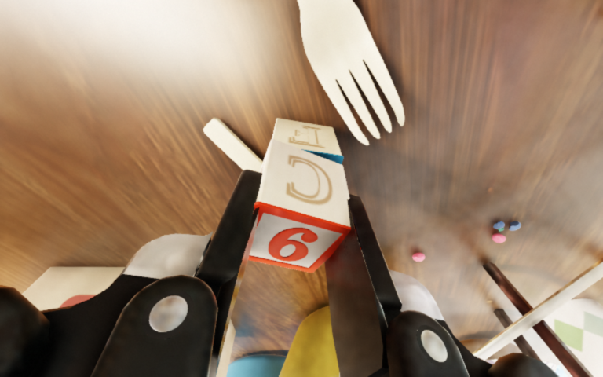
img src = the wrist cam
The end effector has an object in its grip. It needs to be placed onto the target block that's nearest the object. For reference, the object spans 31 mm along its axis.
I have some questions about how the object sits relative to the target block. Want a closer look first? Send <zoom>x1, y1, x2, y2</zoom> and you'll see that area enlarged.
<zoom>210, 60, 400, 250</zoom>
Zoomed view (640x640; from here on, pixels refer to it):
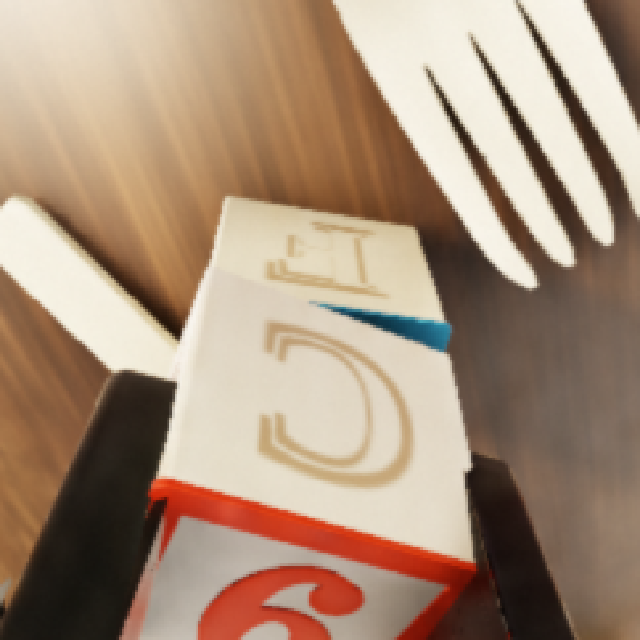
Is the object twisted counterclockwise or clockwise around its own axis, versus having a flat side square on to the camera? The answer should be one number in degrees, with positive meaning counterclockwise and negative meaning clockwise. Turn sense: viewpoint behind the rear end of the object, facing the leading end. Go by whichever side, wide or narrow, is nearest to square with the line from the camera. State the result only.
-17.0
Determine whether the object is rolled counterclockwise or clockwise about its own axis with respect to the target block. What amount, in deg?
12.9° clockwise
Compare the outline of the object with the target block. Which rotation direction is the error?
Clockwise
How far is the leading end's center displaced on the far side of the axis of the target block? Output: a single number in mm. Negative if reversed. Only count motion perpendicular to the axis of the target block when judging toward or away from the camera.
-2.2
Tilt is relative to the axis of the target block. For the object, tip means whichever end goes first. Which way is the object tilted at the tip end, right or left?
Right
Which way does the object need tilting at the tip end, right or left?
Left
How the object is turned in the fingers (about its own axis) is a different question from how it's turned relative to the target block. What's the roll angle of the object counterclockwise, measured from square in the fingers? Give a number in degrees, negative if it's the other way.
-5.8
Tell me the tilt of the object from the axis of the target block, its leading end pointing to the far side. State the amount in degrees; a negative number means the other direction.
-7.0
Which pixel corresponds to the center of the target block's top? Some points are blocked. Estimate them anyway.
[308, 408]
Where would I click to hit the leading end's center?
[286, 403]
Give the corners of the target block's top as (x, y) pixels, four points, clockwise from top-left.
[200, 287], [454, 326], [395, 505], [183, 478]
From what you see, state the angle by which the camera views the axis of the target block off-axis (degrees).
34.3
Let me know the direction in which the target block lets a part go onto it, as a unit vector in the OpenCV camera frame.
[0.00, -0.59, 0.81]
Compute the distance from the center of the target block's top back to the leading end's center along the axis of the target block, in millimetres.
2.3
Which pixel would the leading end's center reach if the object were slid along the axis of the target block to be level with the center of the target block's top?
[286, 392]
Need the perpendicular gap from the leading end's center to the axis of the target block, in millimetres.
3.6
